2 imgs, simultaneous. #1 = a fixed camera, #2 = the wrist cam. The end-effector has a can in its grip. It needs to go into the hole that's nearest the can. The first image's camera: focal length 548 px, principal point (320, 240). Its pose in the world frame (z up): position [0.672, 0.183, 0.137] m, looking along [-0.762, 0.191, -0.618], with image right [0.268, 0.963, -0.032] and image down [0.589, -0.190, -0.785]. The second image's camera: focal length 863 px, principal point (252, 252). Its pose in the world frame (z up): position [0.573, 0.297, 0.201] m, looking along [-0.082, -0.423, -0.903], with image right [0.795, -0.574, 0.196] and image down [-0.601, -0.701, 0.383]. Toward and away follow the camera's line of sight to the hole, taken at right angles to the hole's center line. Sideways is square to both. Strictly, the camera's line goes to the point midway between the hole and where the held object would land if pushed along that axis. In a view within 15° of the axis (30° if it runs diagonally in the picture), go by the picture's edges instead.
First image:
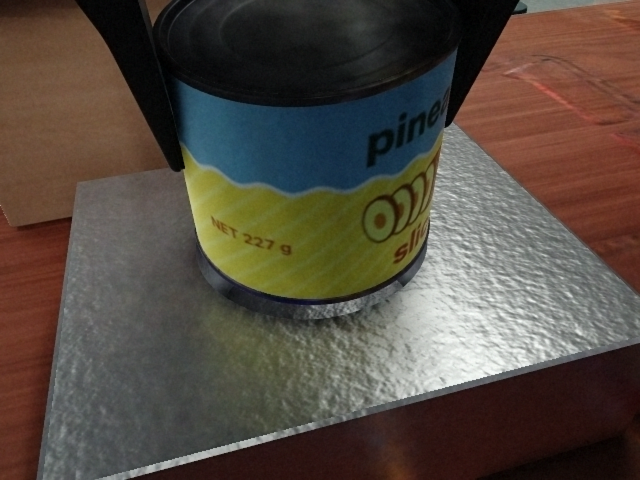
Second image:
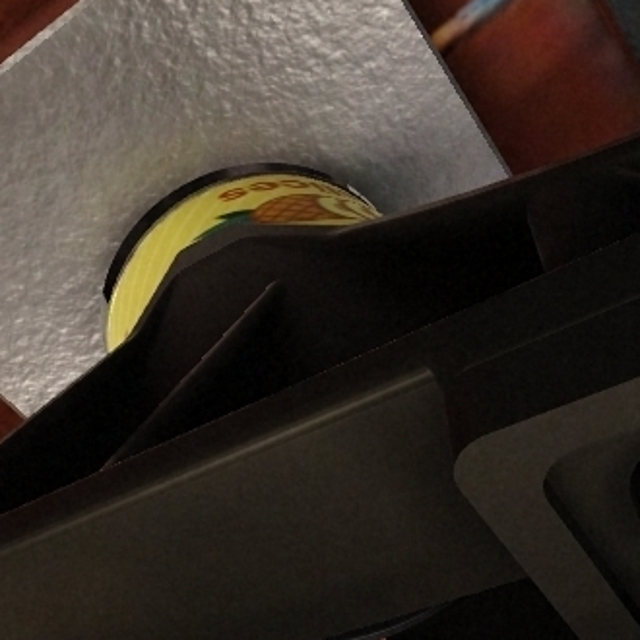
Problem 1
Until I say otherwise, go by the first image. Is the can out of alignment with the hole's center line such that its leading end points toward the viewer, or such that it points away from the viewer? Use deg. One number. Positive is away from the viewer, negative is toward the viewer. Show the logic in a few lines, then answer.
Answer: Leading end at (312, 215)
50 mm back along its center line: (309, 40)
If it were straight, that would be at (303, 31)
The difference has a component of 7.9 px toward the viewer
At about 1.49 px/mm, that's 7.9 / 1.49 = 5.3 mm
Its tail end leans asin(5.3 / 50) = 6° that way, so its leading end points away from the viewer
Answer: 6
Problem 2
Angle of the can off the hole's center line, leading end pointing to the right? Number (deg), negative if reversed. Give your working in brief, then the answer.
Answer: Leading end at (312, 215)
50 mm back along its center line: (309, 40)
If it were straight, that would be at (303, 31)
The difference has a component of 5.4 px to the right
At about 4.58 px/mm, that's 5.4 / 4.58 = 1.2 mm
Its tail end leans asin(1.2 / 50) = 1° that way, so its leading end points to the left
Answer: -1
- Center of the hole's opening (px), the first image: (311, 234)
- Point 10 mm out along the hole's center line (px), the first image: (310, 206)
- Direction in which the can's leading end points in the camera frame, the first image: [0.00, 0.72, 0.70]
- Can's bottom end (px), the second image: (263, 324)
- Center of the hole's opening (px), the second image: (258, 310)
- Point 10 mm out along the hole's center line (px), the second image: (268, 332)
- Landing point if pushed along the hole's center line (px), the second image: (257, 309)
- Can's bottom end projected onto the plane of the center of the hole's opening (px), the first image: (313, 234)
